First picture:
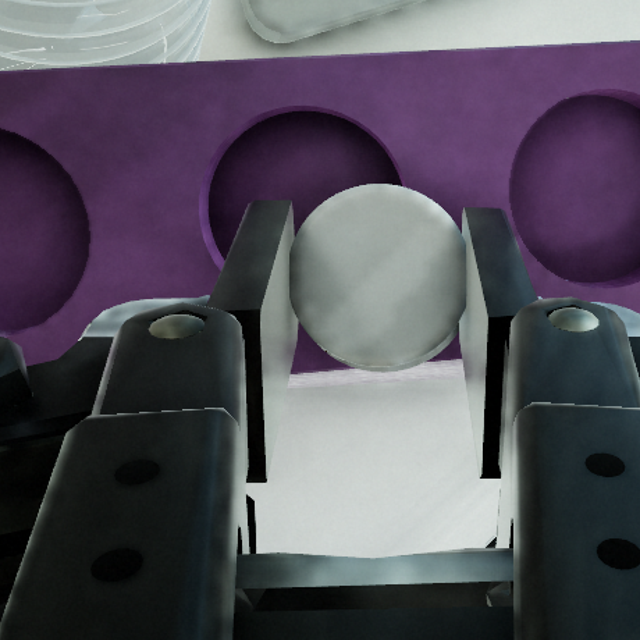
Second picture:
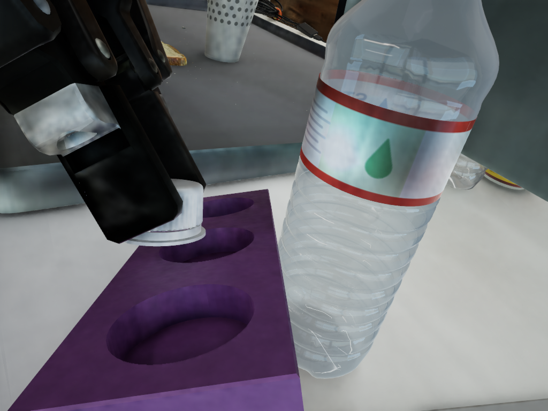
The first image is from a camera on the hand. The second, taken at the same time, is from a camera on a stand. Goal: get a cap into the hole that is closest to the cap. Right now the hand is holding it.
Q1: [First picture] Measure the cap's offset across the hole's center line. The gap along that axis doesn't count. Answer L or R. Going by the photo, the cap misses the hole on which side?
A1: R
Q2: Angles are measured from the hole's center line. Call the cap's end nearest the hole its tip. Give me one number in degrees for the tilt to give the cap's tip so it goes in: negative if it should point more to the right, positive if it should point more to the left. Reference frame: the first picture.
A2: +4.1°
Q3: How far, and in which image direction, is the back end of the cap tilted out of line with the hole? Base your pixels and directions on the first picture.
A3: 4.1° to the left
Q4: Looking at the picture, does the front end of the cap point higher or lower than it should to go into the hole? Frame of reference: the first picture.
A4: lower
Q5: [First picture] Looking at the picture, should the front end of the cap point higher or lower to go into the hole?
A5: higher
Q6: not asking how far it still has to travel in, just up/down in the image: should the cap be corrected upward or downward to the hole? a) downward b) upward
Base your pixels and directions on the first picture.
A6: b
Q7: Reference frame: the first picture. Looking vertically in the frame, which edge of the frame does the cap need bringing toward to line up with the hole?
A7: The top edge
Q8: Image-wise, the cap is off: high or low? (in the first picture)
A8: Low
